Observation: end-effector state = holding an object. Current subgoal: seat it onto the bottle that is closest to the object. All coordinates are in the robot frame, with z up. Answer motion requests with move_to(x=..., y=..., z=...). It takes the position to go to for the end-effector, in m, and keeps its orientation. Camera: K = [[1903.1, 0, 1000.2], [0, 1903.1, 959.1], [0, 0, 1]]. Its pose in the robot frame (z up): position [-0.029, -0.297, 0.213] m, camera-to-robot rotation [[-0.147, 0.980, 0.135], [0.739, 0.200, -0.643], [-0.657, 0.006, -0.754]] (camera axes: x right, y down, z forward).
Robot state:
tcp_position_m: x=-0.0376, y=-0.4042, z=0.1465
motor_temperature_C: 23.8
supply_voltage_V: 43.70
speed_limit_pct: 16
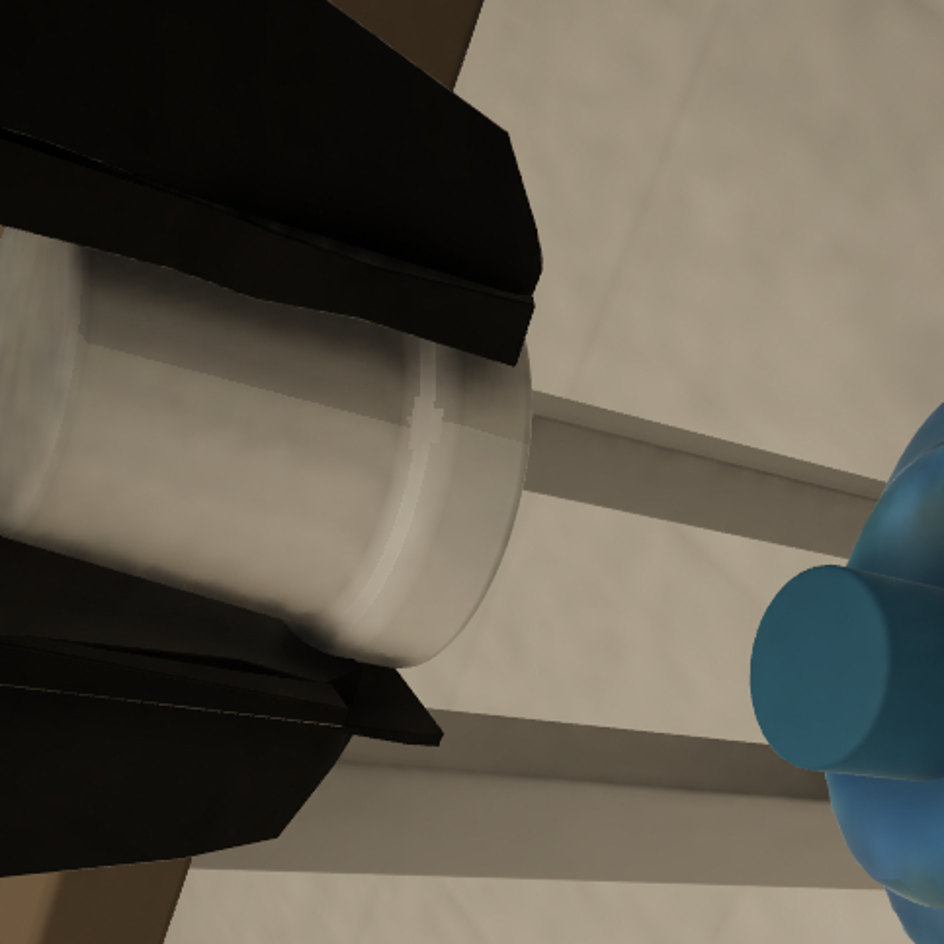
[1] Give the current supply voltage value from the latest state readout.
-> 43.70 V
